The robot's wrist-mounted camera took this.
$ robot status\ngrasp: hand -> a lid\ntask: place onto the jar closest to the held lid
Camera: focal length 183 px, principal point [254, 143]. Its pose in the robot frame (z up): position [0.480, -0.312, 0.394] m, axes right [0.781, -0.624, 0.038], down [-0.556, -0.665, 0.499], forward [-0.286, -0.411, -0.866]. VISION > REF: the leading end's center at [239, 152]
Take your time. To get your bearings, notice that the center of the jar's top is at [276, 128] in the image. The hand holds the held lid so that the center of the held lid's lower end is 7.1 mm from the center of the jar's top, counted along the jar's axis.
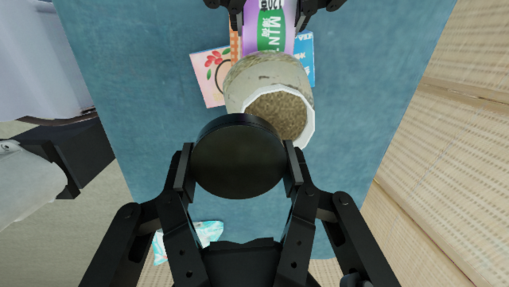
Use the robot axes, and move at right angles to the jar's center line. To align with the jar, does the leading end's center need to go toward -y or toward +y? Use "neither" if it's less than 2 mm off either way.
-y
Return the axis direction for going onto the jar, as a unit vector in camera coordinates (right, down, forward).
[-0.04, -0.50, 0.87]
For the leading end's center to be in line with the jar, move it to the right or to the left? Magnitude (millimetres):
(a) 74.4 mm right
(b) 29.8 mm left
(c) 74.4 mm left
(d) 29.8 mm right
d
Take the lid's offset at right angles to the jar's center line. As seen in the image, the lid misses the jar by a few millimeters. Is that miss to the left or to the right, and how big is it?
To the left, 29.8 mm
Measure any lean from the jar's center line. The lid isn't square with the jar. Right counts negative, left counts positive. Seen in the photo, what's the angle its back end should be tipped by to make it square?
3°
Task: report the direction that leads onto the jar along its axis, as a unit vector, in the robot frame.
[0.00, 0.00, -1.00]
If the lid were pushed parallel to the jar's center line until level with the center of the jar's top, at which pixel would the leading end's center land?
[239, 147]
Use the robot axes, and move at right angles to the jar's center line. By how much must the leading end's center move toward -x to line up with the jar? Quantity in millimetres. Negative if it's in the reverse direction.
-32.2
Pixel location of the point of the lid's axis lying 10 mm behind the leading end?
[239, 161]
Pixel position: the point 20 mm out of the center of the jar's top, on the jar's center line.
[281, 141]
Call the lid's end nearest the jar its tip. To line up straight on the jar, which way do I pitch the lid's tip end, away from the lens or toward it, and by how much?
Away from the lens, 4°
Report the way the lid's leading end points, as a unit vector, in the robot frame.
[0.00, 0.08, -1.00]
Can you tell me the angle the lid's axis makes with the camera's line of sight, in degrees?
37 degrees
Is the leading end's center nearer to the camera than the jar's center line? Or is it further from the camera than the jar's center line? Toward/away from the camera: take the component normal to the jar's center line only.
further
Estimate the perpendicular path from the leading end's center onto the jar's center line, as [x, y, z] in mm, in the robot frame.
[32.2, -4.9, 0.0]
